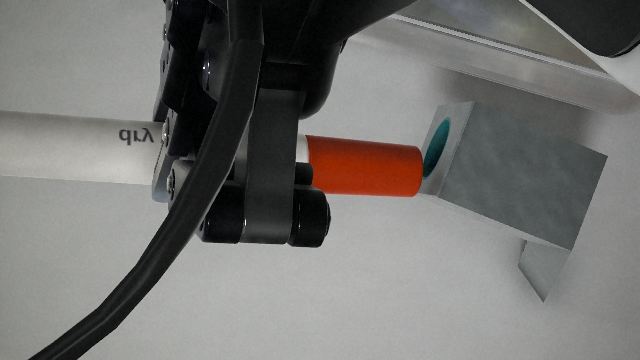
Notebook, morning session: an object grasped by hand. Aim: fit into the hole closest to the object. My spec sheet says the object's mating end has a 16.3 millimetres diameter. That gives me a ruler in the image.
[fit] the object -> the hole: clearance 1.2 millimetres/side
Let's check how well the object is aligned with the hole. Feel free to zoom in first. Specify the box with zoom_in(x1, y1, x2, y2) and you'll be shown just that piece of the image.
zoom_in(300, 60, 500, 260)
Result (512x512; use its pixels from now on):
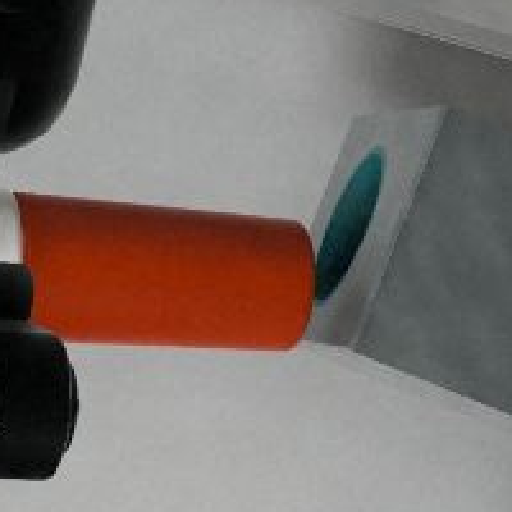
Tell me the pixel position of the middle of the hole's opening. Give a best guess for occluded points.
(347, 226)
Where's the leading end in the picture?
(294, 285)
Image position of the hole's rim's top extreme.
(377, 153)
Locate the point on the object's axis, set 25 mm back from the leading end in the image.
(87, 271)
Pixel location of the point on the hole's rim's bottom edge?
(317, 300)
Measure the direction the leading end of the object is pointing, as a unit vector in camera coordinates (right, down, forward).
[0.96, 0.06, 0.28]
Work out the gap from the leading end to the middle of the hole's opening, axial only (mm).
5.3 mm
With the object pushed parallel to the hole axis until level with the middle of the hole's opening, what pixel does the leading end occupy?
(335, 302)
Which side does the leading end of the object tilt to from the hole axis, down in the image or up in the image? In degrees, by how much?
Up, 16.7°
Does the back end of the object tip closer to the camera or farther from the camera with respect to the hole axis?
Closer
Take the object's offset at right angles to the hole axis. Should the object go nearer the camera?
No
